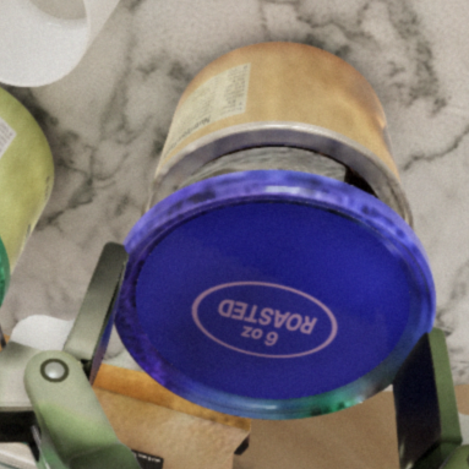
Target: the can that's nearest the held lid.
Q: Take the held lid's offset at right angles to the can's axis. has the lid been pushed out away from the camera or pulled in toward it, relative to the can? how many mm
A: pulled in toward the camera, 4.3 mm
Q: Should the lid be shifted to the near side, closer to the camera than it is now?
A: No
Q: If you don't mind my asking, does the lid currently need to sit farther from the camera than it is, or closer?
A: farther
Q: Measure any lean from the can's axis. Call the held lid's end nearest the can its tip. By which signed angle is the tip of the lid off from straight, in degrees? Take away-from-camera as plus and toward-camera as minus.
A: +3°
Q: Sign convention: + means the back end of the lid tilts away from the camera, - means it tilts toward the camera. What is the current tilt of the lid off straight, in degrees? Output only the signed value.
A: -3
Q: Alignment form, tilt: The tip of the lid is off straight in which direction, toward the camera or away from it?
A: The tip is off straight by 3° away from the camera.
